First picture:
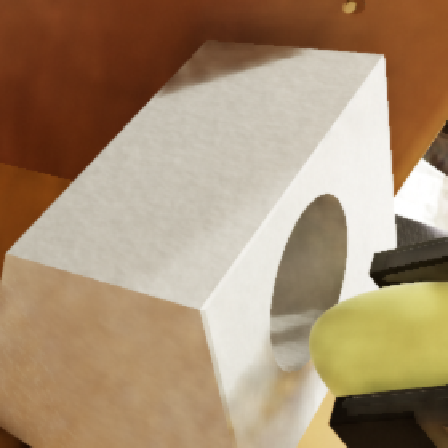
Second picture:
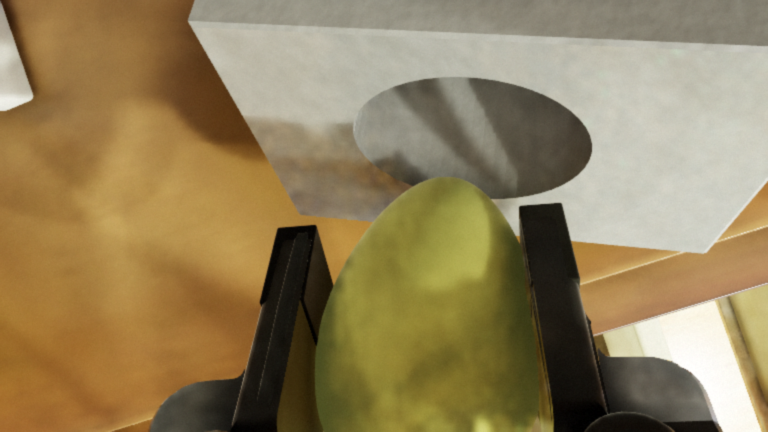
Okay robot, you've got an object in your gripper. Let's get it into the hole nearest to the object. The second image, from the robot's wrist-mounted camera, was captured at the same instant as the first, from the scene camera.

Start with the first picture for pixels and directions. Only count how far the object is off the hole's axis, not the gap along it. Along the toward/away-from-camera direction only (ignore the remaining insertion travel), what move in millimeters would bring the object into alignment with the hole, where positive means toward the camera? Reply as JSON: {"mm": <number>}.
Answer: {"mm": 7}
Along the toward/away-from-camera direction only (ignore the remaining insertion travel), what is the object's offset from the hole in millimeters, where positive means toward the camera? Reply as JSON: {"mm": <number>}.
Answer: {"mm": -7}
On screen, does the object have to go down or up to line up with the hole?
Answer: Up
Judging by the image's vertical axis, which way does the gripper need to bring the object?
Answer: Up
